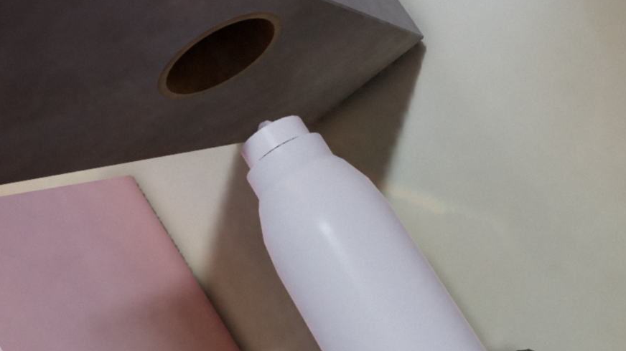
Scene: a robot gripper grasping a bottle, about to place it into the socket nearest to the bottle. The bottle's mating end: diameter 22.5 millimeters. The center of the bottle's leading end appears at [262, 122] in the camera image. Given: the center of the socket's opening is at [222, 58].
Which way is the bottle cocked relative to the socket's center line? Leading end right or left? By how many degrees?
0.8° right
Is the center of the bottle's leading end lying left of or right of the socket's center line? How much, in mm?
0 mm
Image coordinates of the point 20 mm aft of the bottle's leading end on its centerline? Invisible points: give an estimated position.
[318, 212]
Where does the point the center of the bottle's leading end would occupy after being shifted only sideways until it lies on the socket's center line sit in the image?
[263, 122]
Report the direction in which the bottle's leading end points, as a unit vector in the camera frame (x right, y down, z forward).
[-0.53, -0.82, 0.23]
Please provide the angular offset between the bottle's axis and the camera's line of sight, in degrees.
69.7
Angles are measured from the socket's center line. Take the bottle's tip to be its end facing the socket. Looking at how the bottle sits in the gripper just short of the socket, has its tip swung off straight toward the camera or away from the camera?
Its tip has swung 6.1° away from the camera.
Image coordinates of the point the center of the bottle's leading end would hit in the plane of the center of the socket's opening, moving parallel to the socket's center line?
[221, 58]
